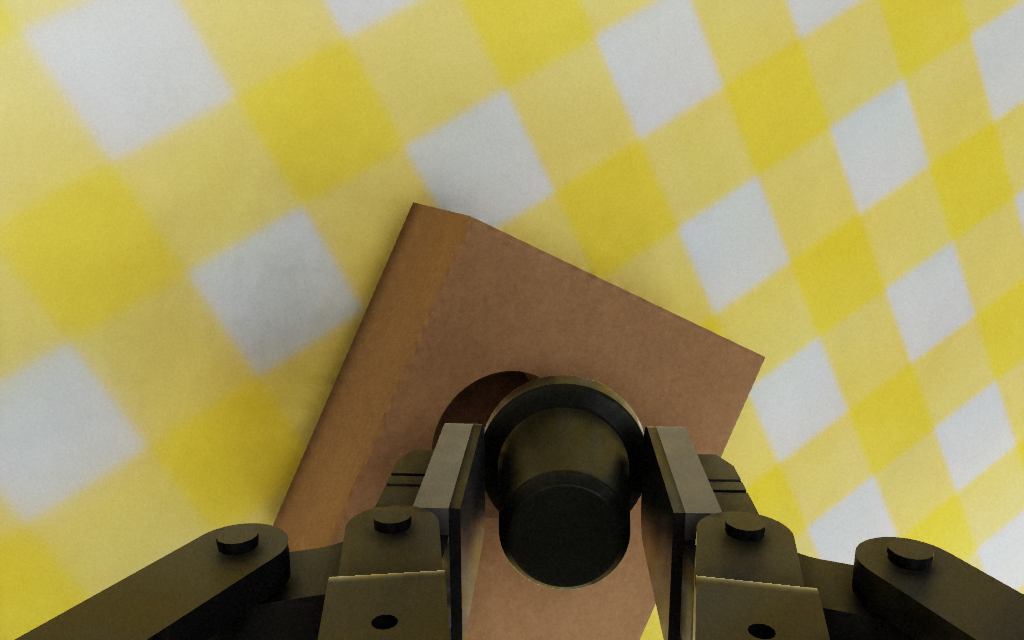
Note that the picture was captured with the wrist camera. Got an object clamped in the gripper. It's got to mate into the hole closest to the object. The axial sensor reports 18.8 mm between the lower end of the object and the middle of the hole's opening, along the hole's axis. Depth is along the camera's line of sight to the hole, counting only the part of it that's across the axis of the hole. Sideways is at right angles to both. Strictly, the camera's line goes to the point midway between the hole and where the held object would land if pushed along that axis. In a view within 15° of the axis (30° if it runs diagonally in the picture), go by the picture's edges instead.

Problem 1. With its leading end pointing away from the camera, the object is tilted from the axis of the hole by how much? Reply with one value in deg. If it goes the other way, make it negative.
19
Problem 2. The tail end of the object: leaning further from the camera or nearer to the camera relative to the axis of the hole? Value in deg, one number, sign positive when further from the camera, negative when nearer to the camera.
-19
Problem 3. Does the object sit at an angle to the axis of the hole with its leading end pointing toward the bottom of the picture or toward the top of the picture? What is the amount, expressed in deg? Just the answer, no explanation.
Up, 19°
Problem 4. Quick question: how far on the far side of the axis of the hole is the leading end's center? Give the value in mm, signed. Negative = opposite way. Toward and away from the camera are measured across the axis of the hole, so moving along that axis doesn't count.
0.0
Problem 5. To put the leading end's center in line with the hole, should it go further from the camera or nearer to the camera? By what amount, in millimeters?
0.0 mm
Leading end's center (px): [563, 450]
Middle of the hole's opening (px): [505, 445]
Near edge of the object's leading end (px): [505, 394]
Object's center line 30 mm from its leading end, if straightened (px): [647, 512]
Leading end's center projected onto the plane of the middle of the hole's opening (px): [523, 421]
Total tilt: 26°
